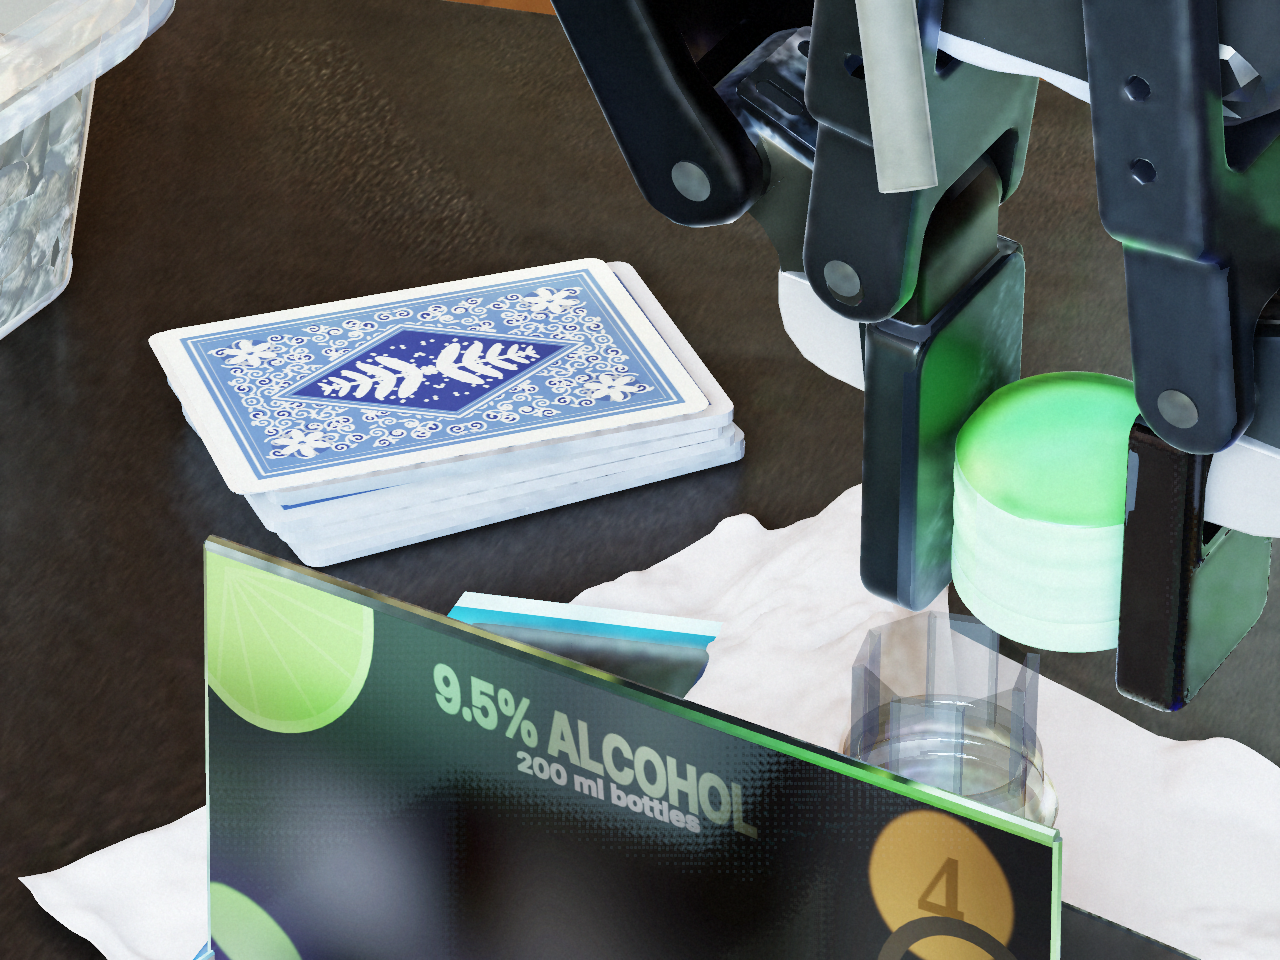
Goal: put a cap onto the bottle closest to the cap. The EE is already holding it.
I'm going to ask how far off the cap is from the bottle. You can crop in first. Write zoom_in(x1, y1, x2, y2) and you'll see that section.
zoom_in(600, 280, 1280, 960)
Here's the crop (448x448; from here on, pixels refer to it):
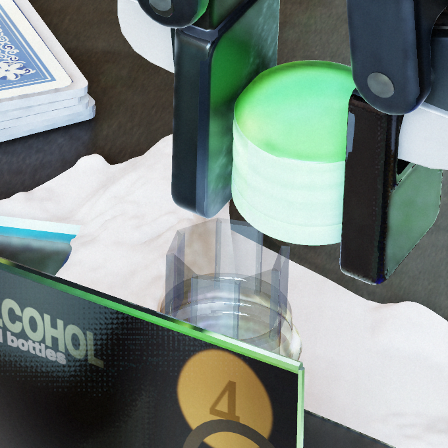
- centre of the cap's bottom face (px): (311, 192)
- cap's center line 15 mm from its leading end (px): (313, 122)
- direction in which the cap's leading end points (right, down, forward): [0.03, 0.76, 0.65]
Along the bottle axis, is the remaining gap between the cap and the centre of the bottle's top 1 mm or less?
no
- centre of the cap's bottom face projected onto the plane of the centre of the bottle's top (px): (307, 265)
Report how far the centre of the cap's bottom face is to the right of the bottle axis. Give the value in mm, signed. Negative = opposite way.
+13.2
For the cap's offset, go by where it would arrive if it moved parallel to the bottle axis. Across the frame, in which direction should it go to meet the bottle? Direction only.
left
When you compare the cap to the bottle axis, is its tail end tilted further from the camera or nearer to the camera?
nearer
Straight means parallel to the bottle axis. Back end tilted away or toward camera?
toward
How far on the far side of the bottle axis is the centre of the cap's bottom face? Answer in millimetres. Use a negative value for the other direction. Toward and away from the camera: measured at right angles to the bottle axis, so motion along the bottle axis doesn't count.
-3.4
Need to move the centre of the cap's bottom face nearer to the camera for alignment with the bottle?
no
